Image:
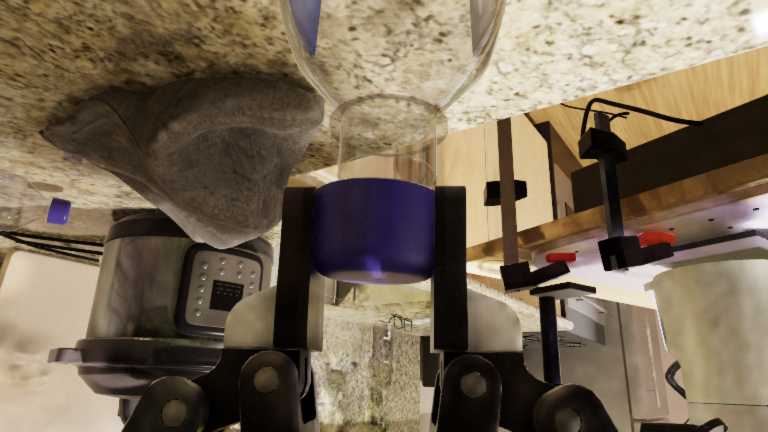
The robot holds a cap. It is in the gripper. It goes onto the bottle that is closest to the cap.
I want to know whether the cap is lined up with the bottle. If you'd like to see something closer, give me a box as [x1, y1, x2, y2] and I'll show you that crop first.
[280, 110, 480, 310]
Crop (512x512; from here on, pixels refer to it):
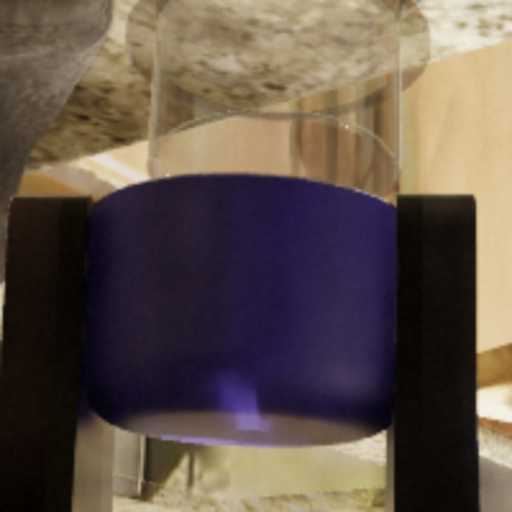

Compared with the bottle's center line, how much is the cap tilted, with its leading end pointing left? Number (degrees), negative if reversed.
-1

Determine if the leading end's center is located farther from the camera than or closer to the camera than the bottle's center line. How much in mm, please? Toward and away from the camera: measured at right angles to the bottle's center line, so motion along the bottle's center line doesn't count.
Closer, 2 mm
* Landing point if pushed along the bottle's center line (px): (253, 163)

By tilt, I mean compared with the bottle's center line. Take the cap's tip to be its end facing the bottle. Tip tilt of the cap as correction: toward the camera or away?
As correction, the tip should be tilted 4° away from the camera.
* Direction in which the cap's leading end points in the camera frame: [0.04, -0.97, 0.26]
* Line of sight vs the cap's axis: 73 degrees
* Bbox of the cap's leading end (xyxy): [89, 170, 414, 266]
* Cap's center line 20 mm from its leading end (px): (242, 430)
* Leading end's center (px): (251, 224)
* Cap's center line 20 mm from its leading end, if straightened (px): (244, 427)
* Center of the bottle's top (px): (273, 174)
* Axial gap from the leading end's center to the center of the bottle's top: 6 mm
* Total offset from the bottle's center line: 3 mm
